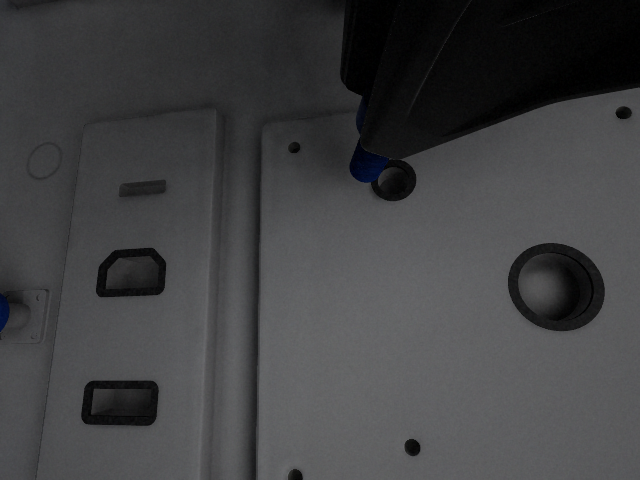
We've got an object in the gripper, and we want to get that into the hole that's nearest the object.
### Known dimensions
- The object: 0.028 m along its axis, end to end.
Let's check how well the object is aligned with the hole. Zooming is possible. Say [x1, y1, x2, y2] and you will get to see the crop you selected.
[290, 110, 430, 250]
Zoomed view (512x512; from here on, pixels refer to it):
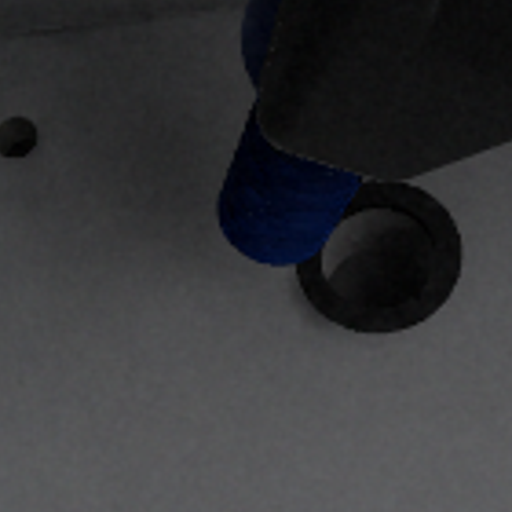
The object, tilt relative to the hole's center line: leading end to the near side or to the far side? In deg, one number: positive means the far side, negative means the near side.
-3
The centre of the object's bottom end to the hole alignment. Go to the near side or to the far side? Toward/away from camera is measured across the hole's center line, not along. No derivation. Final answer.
far side
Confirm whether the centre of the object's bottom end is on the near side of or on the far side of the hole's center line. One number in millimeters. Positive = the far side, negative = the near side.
-2
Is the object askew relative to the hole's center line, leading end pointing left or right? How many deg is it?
16° left
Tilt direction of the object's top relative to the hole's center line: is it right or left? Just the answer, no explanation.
right
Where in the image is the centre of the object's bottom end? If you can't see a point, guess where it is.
(273, 216)
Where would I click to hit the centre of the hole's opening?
(378, 255)
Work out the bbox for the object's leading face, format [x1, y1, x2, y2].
[215, 164, 330, 270]
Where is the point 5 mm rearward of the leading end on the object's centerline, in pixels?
(289, 182)
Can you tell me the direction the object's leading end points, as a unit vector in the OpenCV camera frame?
[-0.10, 0.28, 0.95]
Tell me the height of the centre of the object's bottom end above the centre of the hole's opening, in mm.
13
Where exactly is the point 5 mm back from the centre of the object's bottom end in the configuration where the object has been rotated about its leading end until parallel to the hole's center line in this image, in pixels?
(268, 186)
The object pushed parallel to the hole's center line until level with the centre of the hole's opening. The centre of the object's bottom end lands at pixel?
(284, 283)
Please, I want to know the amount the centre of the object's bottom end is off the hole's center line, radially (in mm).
8
